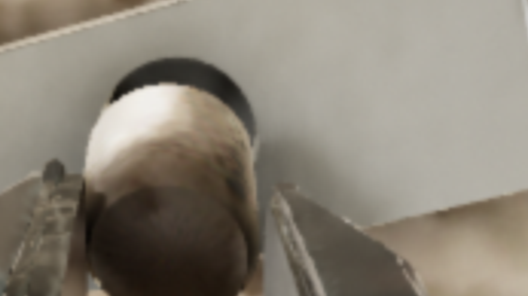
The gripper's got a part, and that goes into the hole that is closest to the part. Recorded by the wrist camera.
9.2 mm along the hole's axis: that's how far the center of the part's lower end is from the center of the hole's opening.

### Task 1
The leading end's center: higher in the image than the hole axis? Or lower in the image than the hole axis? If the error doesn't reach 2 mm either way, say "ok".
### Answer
ok
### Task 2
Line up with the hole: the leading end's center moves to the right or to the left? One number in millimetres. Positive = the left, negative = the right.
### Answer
0
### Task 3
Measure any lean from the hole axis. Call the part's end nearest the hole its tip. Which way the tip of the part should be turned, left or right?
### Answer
It should be turned to the right.
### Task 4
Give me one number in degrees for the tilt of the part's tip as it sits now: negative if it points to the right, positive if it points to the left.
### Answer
+2°
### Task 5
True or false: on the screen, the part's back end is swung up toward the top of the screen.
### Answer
False
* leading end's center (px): [170, 161]
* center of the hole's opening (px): [178, 142]
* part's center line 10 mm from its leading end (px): [168, 216]
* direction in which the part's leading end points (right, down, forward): [0.07, -0.54, 0.84]
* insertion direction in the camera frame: [0.11, -0.23, 0.97]
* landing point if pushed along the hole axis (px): [174, 144]
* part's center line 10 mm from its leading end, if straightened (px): [164, 182]
